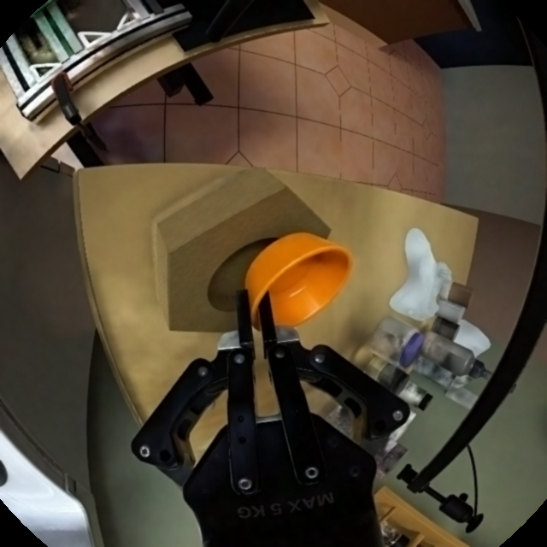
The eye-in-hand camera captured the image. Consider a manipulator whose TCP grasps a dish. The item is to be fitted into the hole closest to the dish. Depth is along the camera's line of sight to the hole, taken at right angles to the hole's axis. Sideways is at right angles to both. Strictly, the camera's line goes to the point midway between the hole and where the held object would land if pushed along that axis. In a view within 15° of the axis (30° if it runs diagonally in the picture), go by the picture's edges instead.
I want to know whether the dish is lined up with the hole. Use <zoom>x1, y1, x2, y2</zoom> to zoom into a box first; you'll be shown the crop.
<zoom>160, 140, 390, 370</zoom>
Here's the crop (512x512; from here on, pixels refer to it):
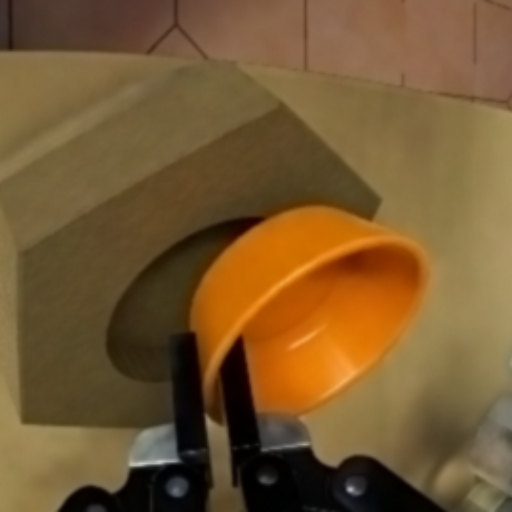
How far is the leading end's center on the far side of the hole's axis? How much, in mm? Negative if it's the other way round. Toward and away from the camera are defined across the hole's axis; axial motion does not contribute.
-4.5
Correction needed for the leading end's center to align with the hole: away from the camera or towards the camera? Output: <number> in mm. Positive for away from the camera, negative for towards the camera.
4.5
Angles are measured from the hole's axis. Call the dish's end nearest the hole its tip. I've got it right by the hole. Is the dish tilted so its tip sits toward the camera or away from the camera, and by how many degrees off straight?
Tip away from the camera, 3°
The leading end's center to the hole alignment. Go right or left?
Left
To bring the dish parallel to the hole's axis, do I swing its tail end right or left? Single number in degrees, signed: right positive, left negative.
2
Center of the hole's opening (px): [209, 308]
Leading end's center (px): [276, 283]
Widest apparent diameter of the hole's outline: 224 px
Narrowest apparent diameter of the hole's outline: 124 px
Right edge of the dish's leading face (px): [352, 226]
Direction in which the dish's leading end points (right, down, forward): [-0.49, -0.67, 0.56]
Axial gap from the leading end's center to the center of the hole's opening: 10.6 mm
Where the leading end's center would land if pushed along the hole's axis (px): [257, 261]
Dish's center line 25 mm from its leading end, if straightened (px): [324, 340]
